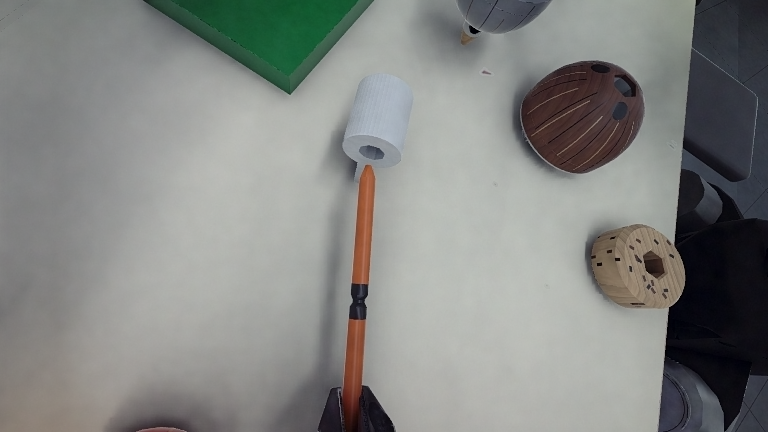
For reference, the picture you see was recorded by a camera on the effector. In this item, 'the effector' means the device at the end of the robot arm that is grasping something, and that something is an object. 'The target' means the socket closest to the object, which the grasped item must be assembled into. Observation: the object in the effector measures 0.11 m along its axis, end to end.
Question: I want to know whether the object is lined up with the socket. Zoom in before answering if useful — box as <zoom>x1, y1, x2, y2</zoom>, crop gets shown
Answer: <zoom>310, 100, 460, 250</zoom>
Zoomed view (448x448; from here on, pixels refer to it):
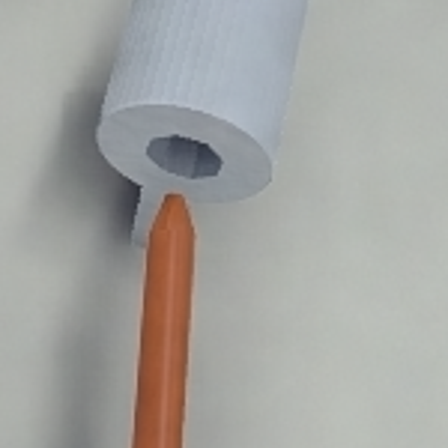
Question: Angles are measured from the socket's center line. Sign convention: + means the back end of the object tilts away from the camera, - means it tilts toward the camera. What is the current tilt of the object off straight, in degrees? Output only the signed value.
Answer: +6
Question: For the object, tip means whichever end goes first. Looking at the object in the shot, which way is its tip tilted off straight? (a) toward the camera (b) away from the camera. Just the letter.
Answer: a
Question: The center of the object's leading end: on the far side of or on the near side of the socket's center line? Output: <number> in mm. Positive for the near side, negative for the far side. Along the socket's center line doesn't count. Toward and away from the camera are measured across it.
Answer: 6.4
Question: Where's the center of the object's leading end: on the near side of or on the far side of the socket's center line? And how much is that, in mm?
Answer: near side, 6.4 mm
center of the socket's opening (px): (184, 157)
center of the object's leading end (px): (174, 196)
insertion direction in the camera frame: [0.20, -0.93, 0.32]
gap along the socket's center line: 9.9 mm
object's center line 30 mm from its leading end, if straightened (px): (125, 397)
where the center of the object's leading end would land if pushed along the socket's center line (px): (188, 136)
